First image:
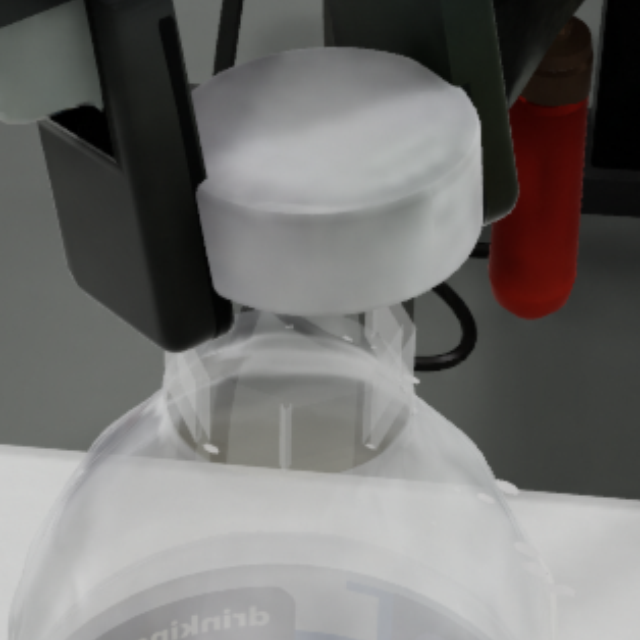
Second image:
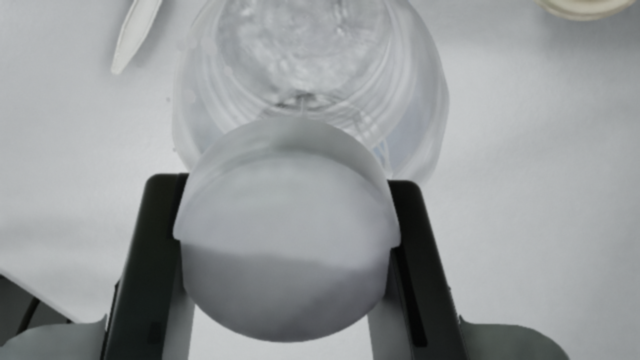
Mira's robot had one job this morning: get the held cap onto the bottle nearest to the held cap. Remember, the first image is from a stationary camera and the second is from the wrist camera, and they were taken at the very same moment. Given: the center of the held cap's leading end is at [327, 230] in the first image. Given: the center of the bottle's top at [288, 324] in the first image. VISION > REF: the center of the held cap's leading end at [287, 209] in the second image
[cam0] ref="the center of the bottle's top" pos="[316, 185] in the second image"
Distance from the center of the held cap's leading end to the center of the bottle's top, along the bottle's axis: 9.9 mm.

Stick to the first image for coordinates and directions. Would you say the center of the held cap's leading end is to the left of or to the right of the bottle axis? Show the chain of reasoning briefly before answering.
Leading end at [327, 230], bottle at [288, 324]
Gap along the axis ≈ 9.9 mm
Pushed straight on, it lands at [325, 307]
Its miss has a component of 36.9 px to the right
Scale that way ≈ 10.29 px/mm
Offset = 36.9 / 10.29 = 3.6 mm
=> right
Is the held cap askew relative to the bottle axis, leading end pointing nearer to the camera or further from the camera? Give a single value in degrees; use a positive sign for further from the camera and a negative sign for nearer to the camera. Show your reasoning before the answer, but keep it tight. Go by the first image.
If it were straight, the held cap would be seen about 50° from end-on
It's seen about 56° from end-on
Its tail end leans 56 - 50 = 6° further from the camera, so its leading end points nearer to the camera
=> -6
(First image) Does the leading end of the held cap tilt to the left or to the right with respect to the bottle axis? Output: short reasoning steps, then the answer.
Leading end at [327, 230]
10 mm back along its center line: [322, 142]
If it were straight, that would be at [330, 147]
The difference has a component of 8.0 px to the left
At about 10.72 px/mm, that's 8.0 / 10.72 = 0.7 mm
Its tail end leans asin(0.7 / 10) = 4° that way, so its leading end points to the right
=> right
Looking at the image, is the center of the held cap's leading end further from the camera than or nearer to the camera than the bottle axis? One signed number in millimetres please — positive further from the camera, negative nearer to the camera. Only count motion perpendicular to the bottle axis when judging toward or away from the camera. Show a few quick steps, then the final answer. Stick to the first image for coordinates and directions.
The first image: leading end at [327, 230], bottle at [288, 324]
The second image: leading end at [287, 209], bottle at [316, 185]
Let g be the gap along the axis, d the offset away from the first image's camera, and s the offset to the right in the first image
s ≈ 3.6 mm
In the first image it looks 9.1 mm out along the axis: 0.75 g + 0.67 d - 0.01 s = 9.1
In the second image it looks -4.4 mm across the axis (right is positive): -0.64 d - 0.77 s = -4.4
Solving: g = 9.9 mm, d = 2.5 mm
=> 2.5
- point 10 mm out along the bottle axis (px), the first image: [289, 245]
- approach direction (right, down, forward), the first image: [0.00, 0.75, 0.66]
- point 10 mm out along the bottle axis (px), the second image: [318, 209]
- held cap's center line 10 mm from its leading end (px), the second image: [287, 247]
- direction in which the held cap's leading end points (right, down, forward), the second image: [-0.04, -0.45, 0.89]
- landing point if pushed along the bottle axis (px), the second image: [288, 185]
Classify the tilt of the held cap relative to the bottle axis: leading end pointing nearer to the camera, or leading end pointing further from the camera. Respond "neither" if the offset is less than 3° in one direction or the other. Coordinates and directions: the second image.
nearer
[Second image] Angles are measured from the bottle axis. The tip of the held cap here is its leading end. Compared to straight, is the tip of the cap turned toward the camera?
Yes
